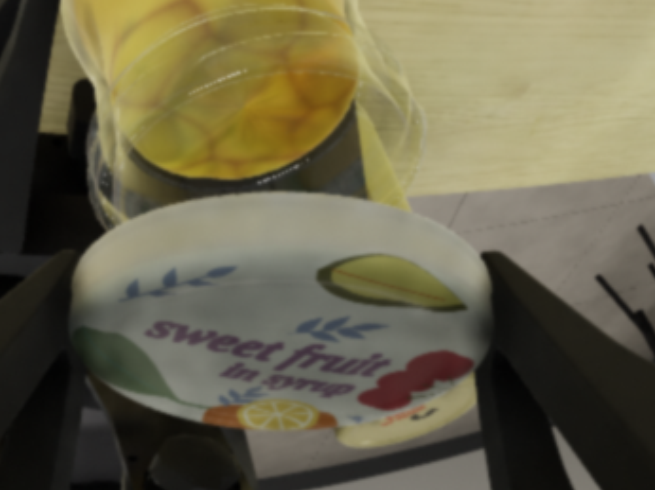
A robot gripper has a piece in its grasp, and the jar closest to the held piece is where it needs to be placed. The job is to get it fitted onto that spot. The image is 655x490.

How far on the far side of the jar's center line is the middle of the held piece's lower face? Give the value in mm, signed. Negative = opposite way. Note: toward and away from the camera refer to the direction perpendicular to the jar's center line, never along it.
1.1
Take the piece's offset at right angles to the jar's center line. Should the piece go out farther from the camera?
No
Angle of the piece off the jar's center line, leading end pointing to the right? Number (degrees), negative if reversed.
14
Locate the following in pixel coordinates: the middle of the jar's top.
(268, 191)
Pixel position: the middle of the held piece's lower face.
(281, 311)
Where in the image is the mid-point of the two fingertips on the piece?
(280, 287)
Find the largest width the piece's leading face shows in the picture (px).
418 px
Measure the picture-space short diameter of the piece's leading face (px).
200 px
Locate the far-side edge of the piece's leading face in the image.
(305, 388)
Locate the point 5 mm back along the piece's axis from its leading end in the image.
(281, 342)
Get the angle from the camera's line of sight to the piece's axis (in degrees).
62 degrees
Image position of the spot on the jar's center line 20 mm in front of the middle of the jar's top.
(301, 297)
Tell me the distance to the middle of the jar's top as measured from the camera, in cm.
12.4 cm
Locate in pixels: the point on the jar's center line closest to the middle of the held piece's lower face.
(302, 301)
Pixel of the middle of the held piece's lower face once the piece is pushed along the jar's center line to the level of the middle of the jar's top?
(250, 201)
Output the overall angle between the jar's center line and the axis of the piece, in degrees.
14 degrees
